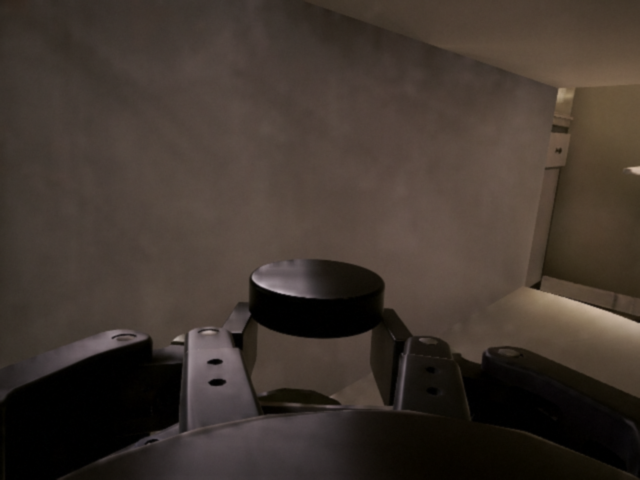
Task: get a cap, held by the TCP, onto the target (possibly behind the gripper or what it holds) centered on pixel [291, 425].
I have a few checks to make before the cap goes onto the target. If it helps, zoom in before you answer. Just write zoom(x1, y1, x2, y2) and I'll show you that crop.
zoom(150, 140, 490, 480)
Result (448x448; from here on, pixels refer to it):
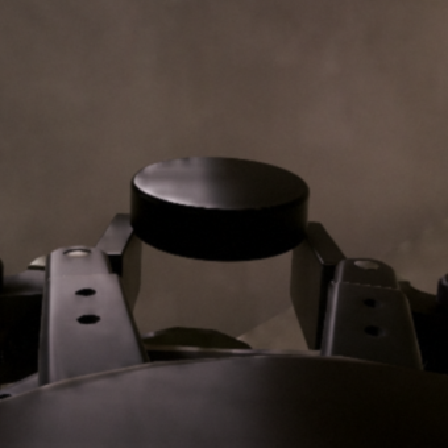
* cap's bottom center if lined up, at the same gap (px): (189, 266)
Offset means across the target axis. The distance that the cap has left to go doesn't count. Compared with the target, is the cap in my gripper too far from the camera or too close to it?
It's too far from the camera.
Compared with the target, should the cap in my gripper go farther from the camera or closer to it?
It should go closer to the camera.
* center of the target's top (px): (186, 376)
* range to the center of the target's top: 14.1 cm
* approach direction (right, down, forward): [-0.04, 0.97, 0.24]
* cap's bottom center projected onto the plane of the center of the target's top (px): (214, 318)
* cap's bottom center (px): (218, 223)
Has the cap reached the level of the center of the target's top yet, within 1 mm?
no
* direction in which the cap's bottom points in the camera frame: [-0.05, 0.97, 0.22]
